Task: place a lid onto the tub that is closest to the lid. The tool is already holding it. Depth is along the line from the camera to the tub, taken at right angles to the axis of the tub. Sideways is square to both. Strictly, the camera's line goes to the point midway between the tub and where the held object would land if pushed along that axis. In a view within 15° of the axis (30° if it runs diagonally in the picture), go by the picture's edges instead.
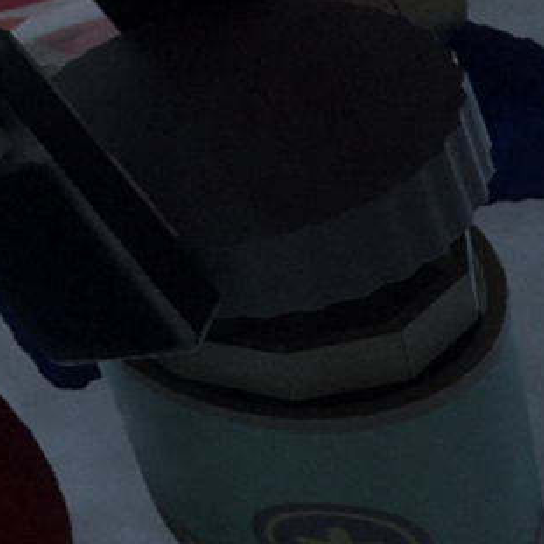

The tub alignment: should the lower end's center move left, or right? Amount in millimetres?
0.4 mm right
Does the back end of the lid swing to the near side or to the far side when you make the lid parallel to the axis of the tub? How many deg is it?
1° to the near side
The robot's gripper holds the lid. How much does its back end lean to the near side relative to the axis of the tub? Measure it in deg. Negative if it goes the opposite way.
-1
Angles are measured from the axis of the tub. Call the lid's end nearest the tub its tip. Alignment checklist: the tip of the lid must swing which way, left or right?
left
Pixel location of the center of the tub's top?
(243, 215)
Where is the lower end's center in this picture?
(225, 167)
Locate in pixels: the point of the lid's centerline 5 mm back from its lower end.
(211, 136)
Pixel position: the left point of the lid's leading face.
(32, 203)
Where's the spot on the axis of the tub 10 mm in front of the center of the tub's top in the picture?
(225, 154)
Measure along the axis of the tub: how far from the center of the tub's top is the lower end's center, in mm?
7.7 mm
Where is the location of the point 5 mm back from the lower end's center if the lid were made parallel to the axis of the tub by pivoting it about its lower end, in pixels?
(216, 136)
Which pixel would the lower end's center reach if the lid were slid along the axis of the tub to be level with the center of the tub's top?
(238, 213)
